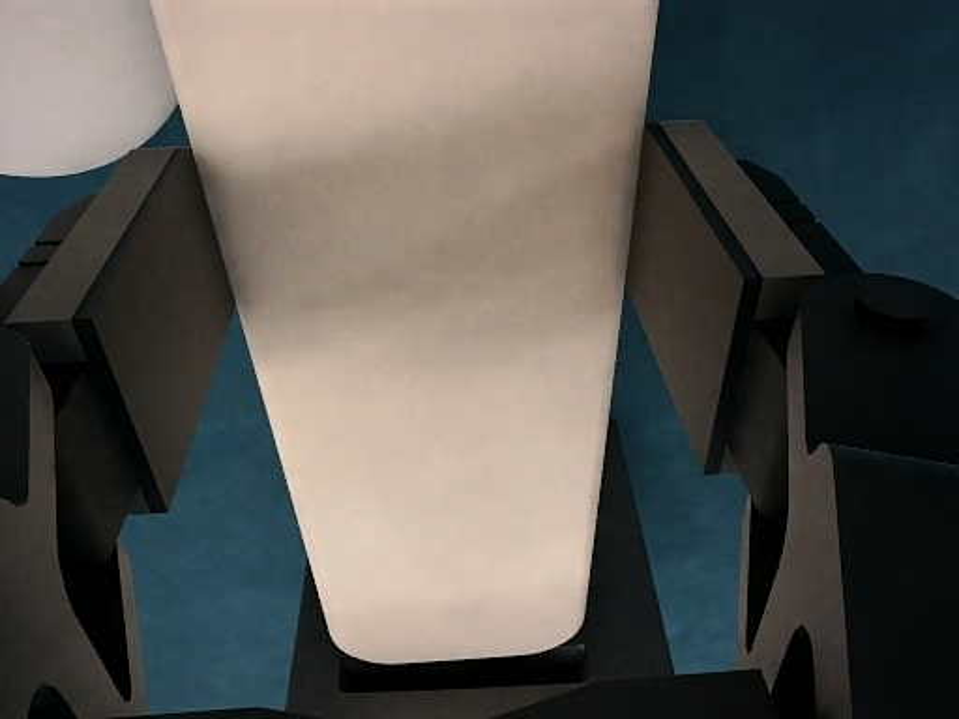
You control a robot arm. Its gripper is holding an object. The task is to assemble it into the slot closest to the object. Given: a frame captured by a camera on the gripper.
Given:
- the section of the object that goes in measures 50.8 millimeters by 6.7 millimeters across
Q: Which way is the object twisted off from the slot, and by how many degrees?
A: Counterclockwise, 2°
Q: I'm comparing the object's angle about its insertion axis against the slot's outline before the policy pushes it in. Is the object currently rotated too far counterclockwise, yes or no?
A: Yes.
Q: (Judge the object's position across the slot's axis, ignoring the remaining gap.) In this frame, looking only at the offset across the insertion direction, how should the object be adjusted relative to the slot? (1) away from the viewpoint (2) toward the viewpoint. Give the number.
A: 2
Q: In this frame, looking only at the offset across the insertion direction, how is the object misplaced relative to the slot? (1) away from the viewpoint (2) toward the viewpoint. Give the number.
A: 1
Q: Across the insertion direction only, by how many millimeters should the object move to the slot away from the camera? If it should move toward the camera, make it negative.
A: -3.2 mm
